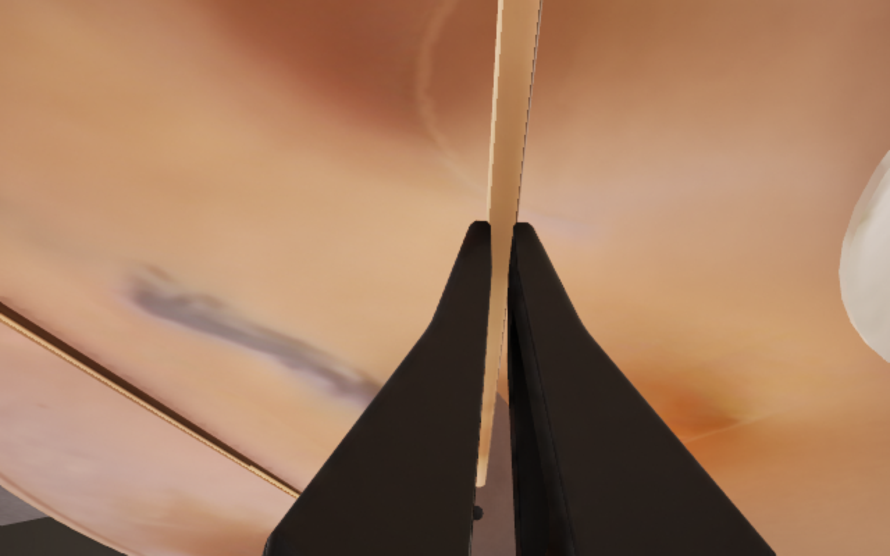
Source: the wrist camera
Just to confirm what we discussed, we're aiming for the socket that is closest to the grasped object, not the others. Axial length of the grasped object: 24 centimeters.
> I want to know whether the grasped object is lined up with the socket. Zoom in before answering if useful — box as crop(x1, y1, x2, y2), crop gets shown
crop(390, 410, 530, 550)
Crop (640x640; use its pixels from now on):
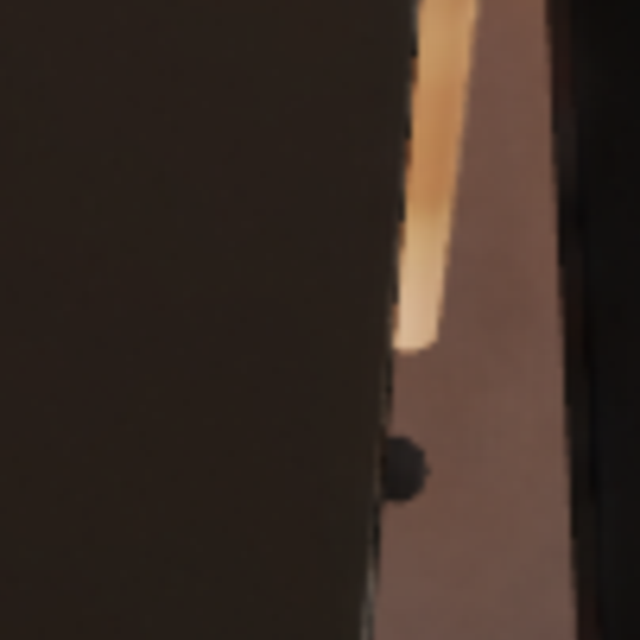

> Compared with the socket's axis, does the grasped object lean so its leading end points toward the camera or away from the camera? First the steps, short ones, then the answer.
Leading end at (411, 321)
30 mm back along its center line: (426, 142)
If it were straight, that would be at (435, 116)
The difference has a component of 26.5 px toward the camera
At about 15.3 px/mm, that's 26.5 / 15.3 = 1.7 mm
Its tail end leans asin(1.7 / 30) = 3° that way, so its leading end points away from the camera
Answer: away

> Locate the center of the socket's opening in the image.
(392, 469)

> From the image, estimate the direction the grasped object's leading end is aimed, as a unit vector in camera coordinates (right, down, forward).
[0.01, 0.56, 0.83]

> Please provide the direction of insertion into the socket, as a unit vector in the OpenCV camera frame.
[-0.01, 0.61, 0.79]

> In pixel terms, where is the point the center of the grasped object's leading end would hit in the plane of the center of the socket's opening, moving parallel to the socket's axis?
(394, 464)
